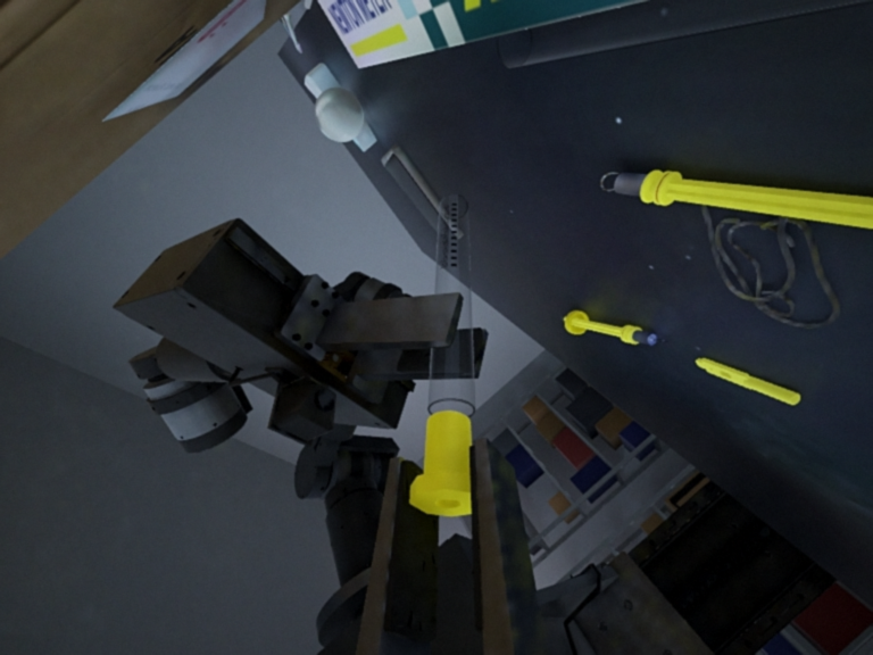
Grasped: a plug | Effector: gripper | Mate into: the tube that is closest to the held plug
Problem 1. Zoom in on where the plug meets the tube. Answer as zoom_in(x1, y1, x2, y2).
zoom_in(380, 330, 570, 520)
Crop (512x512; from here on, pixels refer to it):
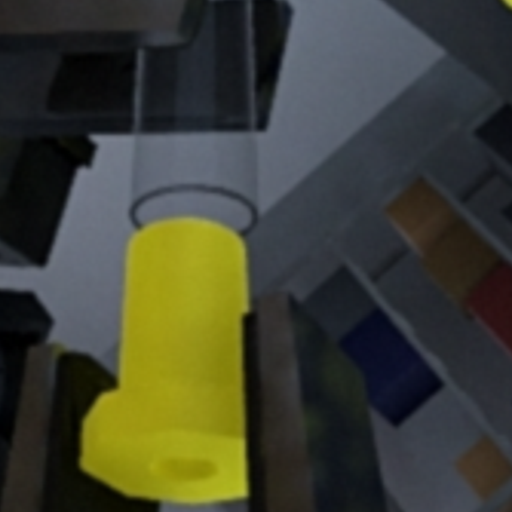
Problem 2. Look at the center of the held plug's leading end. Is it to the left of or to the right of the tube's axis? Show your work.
Leading end at (186, 248), tube at (193, 219)
Gap along the axis ≈ 7.0 mm
Pushed straight in, it lands at (187, 201)
Its miss has a component of 7.0 px to the left
Scale that way ≈ 6.97 px/mm
Offset = 7.0 / 6.97 = 1.0 mm
Answer: Left
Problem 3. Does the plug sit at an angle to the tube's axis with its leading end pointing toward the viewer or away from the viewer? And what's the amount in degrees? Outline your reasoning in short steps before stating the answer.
Leading end at (186, 248)
20 mm back along its center line: (185, 395)
If it were straight, that would be at (184, 401)
The difference has a component of 5.0 px toward the viewer
At about 2.41 px/mm, that's 5.0 / 2.41 = 2.1 mm
Its back end leans asin(2.1 / 20) = 6° that way, so its leading end points away from the viewer
Answer: 6° away
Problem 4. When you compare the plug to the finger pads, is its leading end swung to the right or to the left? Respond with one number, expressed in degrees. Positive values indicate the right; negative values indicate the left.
0
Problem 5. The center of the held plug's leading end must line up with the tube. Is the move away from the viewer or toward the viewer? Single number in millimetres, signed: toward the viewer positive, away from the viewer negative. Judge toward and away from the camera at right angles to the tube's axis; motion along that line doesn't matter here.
-5.6
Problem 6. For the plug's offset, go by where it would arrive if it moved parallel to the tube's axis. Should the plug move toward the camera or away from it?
away
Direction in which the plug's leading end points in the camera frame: [0.03, -0.71, 0.70]
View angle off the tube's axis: 64°
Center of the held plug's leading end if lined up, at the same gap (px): (193, 265)
